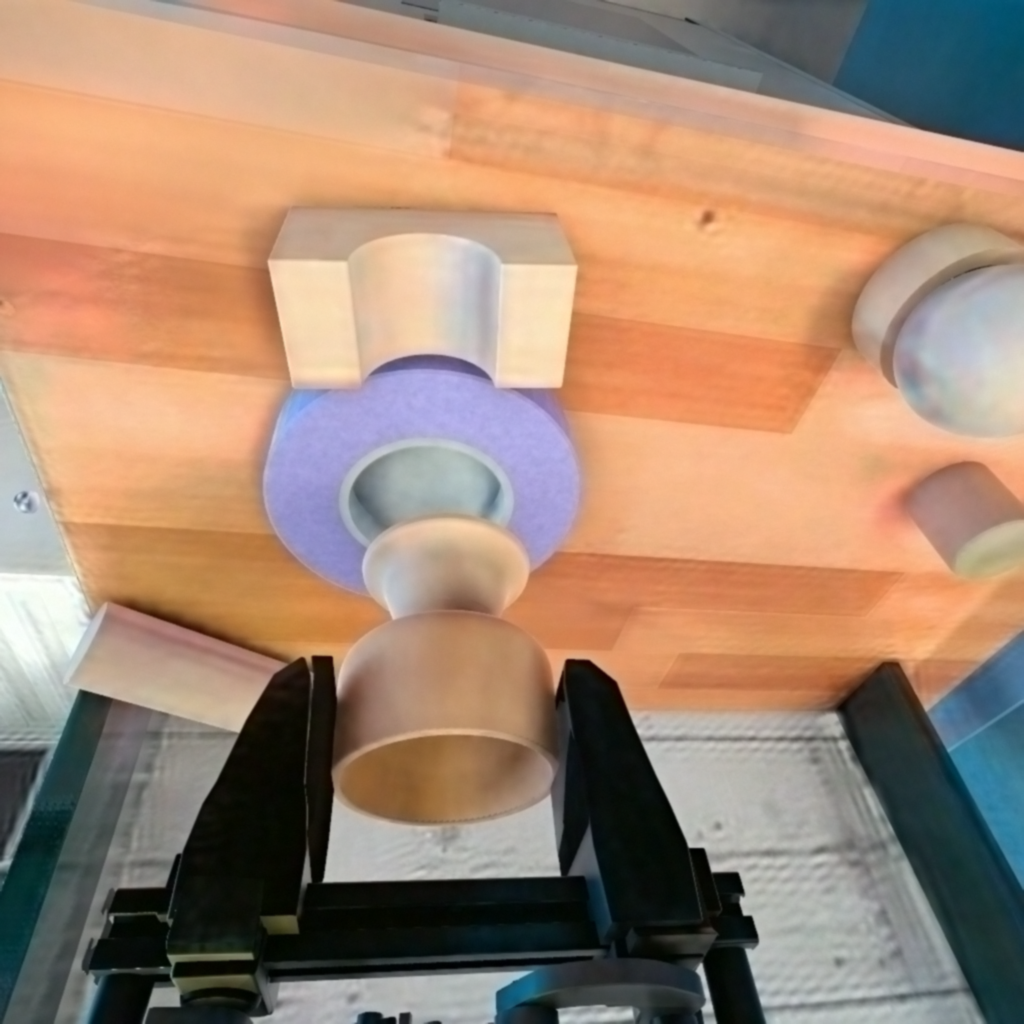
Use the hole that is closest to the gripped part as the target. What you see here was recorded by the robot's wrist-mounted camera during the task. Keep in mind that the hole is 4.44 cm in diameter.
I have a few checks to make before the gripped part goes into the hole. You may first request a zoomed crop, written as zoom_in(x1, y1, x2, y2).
zoom_in(180, 450, 670, 940)
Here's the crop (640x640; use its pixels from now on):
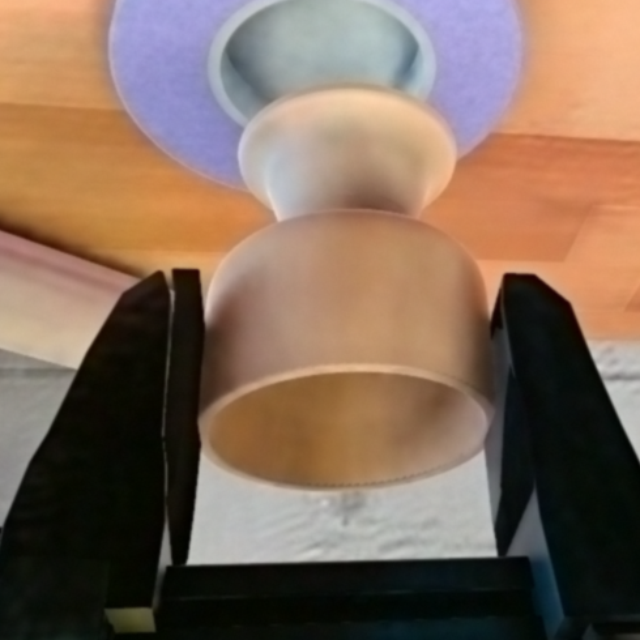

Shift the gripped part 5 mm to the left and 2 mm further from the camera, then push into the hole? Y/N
Yes. It's already straight, so go ahead.

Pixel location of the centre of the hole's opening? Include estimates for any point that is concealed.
(323, 74)

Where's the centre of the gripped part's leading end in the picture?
(348, 156)

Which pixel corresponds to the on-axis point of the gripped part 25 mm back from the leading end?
(349, 264)

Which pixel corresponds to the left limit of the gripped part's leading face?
(239, 157)

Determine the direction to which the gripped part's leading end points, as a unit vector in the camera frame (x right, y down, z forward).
[-0.07, -0.71, 0.70]

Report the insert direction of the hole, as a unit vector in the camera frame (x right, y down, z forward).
[-0.10, -0.69, 0.72]

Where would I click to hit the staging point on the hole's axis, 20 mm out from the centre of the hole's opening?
(324, 141)

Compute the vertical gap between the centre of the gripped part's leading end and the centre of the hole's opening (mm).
26 mm

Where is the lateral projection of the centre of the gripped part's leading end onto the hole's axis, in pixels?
(324, 163)

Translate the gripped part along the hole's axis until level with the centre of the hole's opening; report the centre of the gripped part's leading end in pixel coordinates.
(345, 67)
